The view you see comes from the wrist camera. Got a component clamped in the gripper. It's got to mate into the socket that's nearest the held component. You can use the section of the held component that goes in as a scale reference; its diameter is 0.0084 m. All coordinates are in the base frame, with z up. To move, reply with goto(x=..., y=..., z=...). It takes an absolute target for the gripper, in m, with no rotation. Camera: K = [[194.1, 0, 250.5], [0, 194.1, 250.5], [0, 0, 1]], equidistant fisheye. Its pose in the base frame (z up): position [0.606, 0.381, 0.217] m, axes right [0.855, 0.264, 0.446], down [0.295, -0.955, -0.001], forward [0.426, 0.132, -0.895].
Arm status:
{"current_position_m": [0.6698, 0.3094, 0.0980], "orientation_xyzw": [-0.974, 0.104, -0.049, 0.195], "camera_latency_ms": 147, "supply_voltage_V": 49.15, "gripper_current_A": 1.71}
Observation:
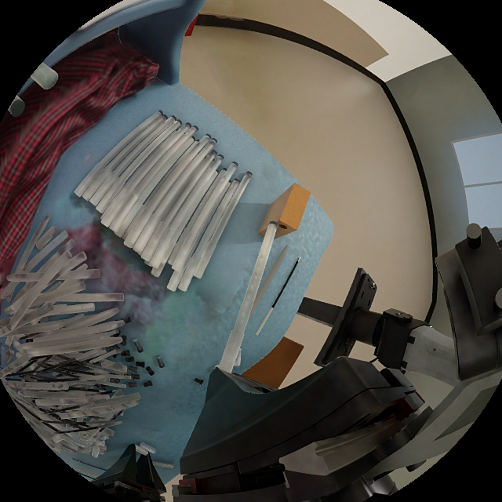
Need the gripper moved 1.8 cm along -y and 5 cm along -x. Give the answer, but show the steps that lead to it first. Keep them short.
Now at [0.6698, 0.3094, 0.0980]
Move by [-0.0500, -0.0180, 0.0000]
x: 0.6698 - 0.0500 = 0.6198
y: 0.3094 - 0.0180 = 0.2914
z: 0.0980 + 0.0000 = 0.0980
=> goto(x=0.6198, y=0.2914, z=0.0980)
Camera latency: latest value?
147 ms
